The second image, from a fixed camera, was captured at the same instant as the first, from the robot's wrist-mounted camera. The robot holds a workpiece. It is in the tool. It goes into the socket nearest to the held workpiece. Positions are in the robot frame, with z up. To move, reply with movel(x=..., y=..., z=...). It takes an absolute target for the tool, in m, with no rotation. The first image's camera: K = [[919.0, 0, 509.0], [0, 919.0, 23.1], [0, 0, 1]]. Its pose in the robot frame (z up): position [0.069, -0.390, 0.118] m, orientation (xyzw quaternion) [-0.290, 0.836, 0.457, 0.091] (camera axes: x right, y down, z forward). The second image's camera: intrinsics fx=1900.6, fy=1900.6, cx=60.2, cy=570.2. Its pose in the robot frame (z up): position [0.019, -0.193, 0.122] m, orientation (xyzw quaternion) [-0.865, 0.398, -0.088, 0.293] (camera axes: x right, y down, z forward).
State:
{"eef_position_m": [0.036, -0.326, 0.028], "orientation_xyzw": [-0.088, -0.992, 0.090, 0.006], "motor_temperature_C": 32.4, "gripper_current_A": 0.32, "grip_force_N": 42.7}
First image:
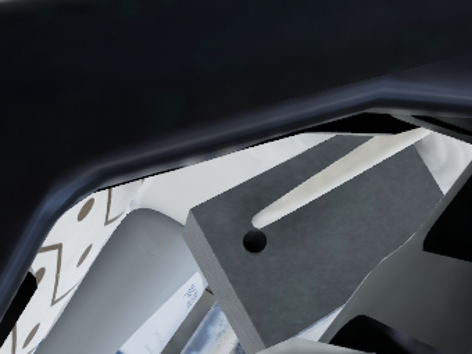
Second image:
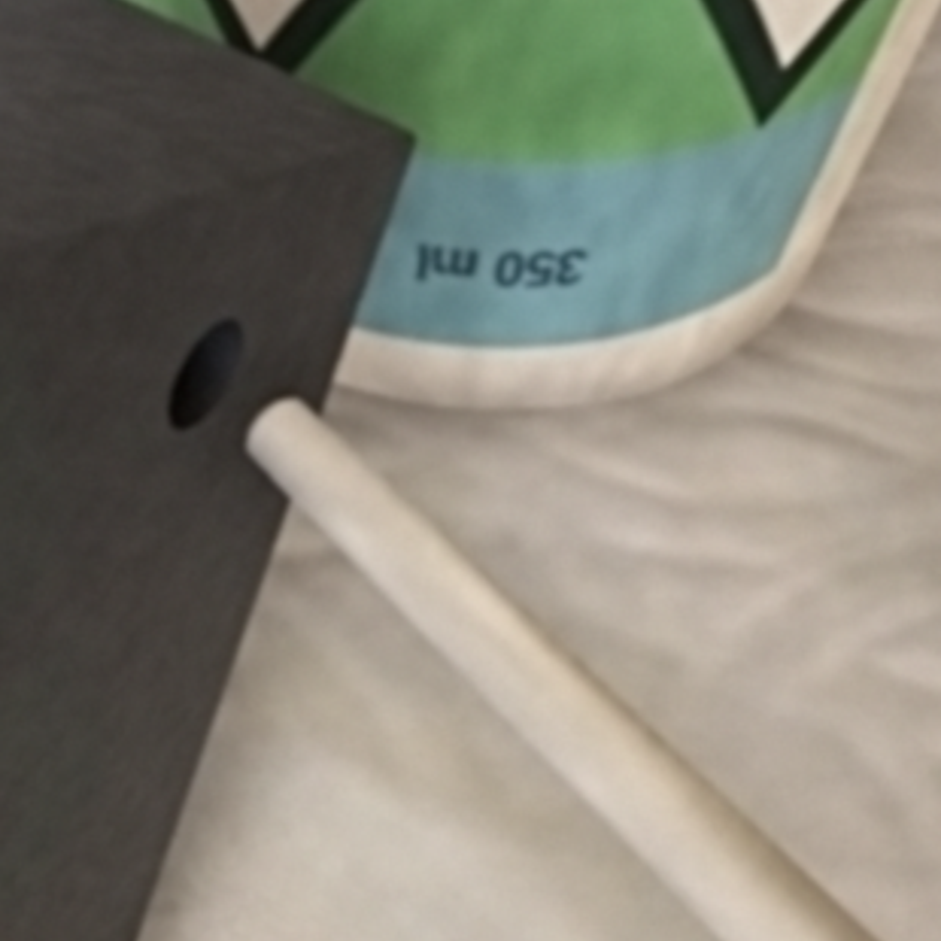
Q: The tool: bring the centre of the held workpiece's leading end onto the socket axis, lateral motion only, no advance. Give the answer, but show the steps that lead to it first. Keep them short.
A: Now at [0.036, -0.326, 0.028]
Move by [-0.002, 0.000, 0.004]
x: 0.036 - 0.002 = 0.034
y: -0.326 + 0.000 = -0.326
z: 0.028 + 0.004 = 0.032
Answer: movel(x=0.034, y=-0.326, z=0.032)

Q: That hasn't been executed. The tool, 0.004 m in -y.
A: movel(x=0.036, y=-0.330, z=0.028)

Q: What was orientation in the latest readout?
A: [-0.088, -0.992, 0.090, 0.006]
